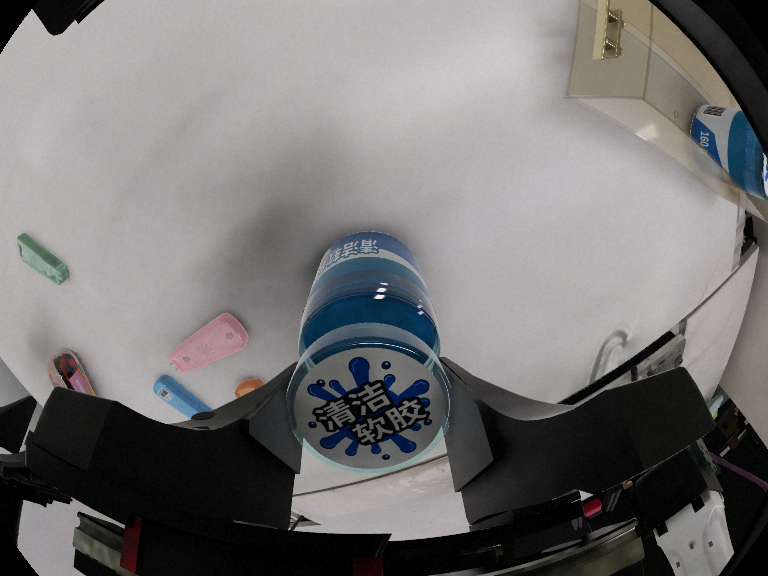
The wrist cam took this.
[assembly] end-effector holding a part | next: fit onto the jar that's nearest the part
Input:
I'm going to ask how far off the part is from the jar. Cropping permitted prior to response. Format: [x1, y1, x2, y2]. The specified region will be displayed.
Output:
[240, 180, 510, 450]
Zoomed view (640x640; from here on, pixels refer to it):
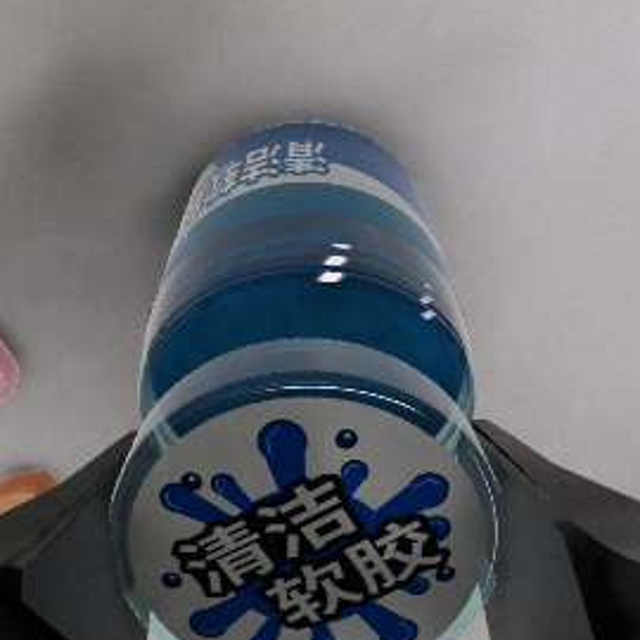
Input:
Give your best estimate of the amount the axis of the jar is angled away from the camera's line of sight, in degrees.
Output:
42.1°
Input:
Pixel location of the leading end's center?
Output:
x=306, y=509
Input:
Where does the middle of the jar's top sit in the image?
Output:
x=307, y=418
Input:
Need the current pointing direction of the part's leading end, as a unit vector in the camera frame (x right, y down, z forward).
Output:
[-0.05, -0.21, 0.98]
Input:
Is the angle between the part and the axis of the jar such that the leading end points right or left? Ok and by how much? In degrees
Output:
Left, 0.2°
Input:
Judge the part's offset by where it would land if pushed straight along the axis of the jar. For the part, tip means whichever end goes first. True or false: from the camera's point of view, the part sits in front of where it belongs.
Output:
False
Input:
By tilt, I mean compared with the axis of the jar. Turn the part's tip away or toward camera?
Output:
toward
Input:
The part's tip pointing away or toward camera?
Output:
away
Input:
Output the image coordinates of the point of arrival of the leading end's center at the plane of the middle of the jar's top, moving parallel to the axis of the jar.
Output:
x=305, y=455
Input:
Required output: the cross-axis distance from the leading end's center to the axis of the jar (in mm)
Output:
9.8 mm
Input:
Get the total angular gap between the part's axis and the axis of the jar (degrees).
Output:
17.4°
